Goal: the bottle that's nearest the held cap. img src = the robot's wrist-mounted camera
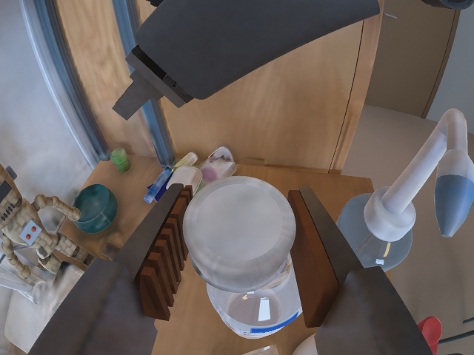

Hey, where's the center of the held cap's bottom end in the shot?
x=238, y=244

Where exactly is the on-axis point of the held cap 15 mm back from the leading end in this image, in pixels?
x=239, y=222

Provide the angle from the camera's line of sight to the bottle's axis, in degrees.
23 degrees

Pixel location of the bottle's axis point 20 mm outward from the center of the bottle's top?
x=269, y=230

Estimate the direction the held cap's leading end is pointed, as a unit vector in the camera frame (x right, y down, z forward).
[-0.01, 0.61, 0.79]

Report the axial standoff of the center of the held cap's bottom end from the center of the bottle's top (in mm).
22 mm

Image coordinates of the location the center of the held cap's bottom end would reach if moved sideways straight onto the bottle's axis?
x=269, y=227

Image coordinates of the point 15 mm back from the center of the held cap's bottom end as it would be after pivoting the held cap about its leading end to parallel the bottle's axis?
x=236, y=218

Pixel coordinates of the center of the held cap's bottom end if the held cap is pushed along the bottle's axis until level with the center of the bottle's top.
x=240, y=267

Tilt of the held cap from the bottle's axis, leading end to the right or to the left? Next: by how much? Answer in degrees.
Left, 3 degrees

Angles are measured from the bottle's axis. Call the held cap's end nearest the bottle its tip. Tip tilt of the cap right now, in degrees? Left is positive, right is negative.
+3°

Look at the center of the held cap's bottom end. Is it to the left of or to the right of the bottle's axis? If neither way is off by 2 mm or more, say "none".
Left

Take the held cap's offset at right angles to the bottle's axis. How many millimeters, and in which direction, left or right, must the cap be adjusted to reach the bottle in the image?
9 mm, right

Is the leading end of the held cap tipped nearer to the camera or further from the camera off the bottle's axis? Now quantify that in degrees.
Further, 4 degrees

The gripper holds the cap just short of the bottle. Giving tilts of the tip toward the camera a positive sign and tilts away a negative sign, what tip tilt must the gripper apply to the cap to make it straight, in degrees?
+4°

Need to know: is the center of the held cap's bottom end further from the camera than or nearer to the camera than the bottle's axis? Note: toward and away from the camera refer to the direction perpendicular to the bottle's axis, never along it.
Nearer

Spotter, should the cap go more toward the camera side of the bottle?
No

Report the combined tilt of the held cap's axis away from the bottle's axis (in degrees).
5 degrees
